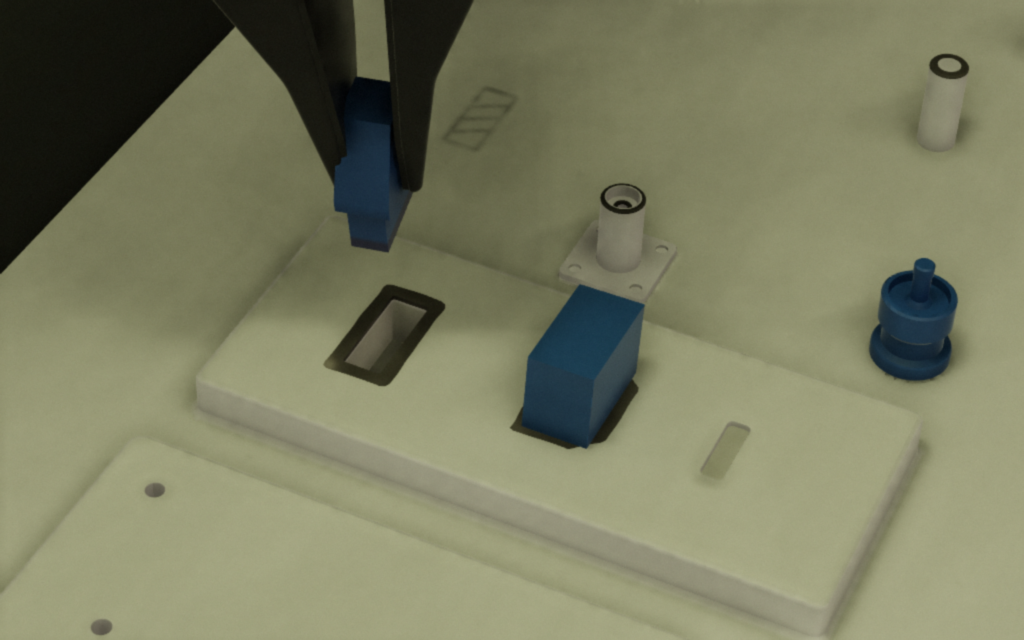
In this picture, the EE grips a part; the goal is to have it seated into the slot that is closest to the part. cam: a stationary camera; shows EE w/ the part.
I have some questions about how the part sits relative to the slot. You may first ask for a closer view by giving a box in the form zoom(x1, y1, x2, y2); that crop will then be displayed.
zoom(110, 0, 560, 450)
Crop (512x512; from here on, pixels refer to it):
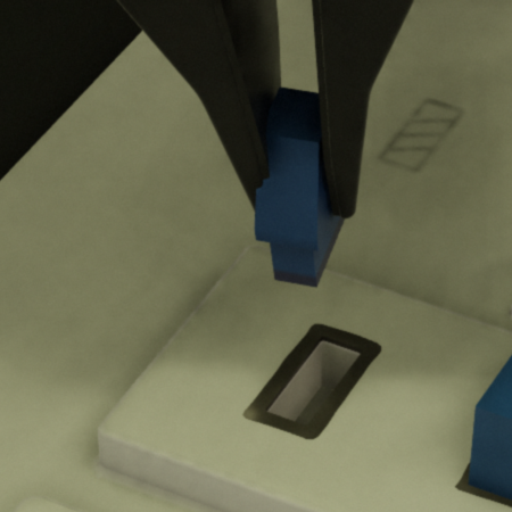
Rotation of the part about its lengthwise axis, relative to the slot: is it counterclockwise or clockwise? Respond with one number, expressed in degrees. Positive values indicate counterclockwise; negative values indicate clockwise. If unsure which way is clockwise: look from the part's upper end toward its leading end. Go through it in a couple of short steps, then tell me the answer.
Across its leading end, its midline runs from [293, 235] to [335, 242]
Matched to the slot, that would run from [294, 232] to [333, 245]
So it's rolled about 10° counterclockwise
Answer: +10
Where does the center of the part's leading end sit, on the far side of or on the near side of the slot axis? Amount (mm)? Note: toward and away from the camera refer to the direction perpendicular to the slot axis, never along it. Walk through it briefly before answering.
Leading end at [314, 239], slot at [314, 379]
Gap along the axis ≈ 28.9 mm
Pushed straight in, it lands at [314, 381]
Its miss has a component of 1.3 px to the near side
Scale that way ≈ 4.39 px/mm
Offset = 1.3 / 4.39 = 0.3 mm
Answer: near side, 0.3 mm
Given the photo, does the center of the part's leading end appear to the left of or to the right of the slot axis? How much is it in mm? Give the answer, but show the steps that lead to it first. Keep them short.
Leading end at [314, 239], slot at [314, 379]
Gap along the axis ≈ 28.9 mm
Pushed straight in, it lands at [314, 381]
Its miss has a component of 0.0 px left
Scale that way ≈ 6.44 px/mm
Offset = 0.0 / 6.44 = 0.0 mm
Answer: 0.0 mm
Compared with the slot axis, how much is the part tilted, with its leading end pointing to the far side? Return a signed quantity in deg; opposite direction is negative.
+6
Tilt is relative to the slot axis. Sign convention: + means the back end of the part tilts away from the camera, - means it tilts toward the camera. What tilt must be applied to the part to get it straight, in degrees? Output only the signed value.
+6
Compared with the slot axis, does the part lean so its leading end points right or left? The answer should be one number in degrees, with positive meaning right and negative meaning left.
+5
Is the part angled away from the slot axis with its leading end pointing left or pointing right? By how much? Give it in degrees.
right, 5°
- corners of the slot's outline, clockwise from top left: [321, 335], [364, 349], [307, 426], [263, 410]
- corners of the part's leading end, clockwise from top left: [311, 192], [353, 199], [316, 287], [274, 280]
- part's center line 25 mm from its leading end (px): [299, 118]
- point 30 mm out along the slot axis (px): [314, 232]
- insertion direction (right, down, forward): [-0.03, 0.73, 0.68]
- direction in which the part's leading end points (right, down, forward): [0.05, 0.66, 0.75]
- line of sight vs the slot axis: 47°
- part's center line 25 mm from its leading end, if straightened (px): [314, 105]
